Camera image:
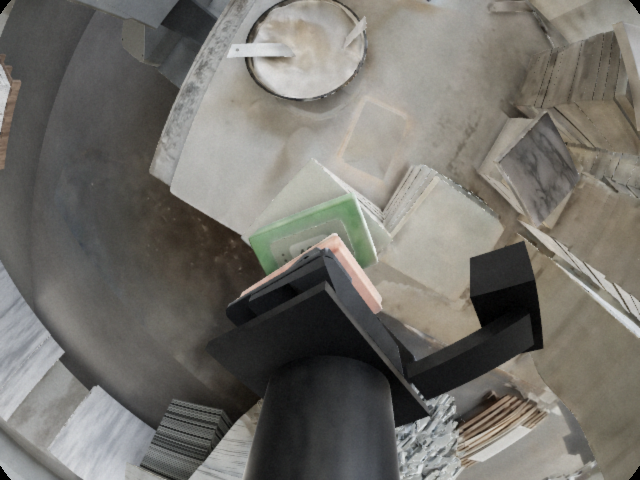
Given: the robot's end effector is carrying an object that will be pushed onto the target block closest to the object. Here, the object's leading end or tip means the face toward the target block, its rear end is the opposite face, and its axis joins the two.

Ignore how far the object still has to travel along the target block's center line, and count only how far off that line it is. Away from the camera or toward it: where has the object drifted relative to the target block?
Away from it

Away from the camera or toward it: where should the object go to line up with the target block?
Toward it

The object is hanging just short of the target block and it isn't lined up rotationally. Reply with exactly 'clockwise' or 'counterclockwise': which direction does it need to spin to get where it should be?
clockwise

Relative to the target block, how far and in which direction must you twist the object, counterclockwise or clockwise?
Twist it 12.6° clockwise.

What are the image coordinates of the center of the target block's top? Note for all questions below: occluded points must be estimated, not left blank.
(312, 251)

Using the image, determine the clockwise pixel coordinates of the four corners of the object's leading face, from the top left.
(241, 292), (335, 231), (375, 289), (286, 338)

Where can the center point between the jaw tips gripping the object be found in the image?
(335, 281)

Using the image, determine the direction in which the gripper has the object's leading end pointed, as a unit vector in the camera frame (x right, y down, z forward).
[0.00, -0.35, 0.94]

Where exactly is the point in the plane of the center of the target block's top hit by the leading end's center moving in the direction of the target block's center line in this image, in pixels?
(309, 286)

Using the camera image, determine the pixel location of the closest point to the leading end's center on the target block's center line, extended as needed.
(310, 255)

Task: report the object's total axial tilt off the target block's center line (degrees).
5.9
